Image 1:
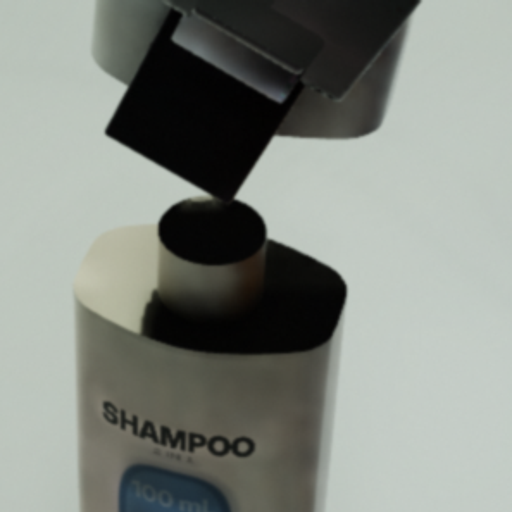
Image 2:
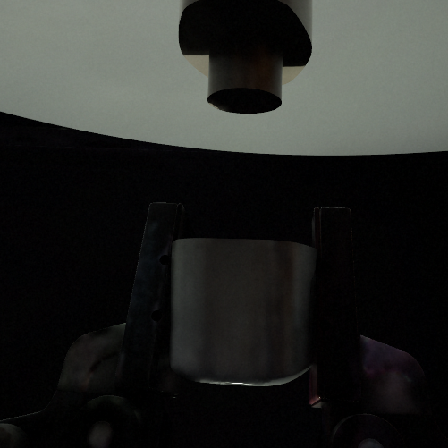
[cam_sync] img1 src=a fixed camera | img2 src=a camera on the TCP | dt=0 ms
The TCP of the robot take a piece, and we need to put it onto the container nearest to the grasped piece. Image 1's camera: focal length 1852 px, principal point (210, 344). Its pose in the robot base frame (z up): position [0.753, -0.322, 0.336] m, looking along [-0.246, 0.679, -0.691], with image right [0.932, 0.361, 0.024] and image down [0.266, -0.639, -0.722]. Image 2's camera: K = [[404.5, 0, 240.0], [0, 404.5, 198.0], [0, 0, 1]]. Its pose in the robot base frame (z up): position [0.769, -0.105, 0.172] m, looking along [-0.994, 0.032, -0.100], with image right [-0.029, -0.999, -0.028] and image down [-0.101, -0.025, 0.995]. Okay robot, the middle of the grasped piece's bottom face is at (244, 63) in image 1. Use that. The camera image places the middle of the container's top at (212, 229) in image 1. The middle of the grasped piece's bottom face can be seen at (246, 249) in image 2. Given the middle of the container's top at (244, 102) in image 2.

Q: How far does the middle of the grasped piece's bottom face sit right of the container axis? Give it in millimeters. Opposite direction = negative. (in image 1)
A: 4.1
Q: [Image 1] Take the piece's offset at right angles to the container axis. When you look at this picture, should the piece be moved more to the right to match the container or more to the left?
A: left
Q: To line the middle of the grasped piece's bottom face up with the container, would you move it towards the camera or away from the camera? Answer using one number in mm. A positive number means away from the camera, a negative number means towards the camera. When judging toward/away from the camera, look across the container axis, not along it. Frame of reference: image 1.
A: 3.2
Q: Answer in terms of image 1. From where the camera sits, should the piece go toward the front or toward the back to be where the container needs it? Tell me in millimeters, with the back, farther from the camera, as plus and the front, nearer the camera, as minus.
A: +3.2 mm
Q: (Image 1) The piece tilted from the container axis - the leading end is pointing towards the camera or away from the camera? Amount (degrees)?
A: Away, 2 deg
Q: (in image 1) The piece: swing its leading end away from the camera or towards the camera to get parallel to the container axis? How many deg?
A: Towards, 2 deg
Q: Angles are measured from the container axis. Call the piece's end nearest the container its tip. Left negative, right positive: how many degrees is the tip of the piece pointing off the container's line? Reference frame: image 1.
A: -6°
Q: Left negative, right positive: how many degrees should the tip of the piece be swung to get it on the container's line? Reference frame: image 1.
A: 6°
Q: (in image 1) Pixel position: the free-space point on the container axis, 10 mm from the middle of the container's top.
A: (213, 181)
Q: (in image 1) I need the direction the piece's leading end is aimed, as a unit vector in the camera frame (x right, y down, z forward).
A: [-0.12, 0.69, 0.71]
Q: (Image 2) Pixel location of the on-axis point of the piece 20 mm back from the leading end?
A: (244, 344)
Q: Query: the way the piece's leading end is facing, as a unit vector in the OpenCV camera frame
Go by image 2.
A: [0.03, -0.98, 0.21]
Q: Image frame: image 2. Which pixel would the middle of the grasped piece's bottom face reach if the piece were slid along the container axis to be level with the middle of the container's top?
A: (251, 95)
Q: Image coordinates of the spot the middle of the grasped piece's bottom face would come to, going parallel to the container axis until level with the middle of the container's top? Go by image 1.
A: (236, 242)
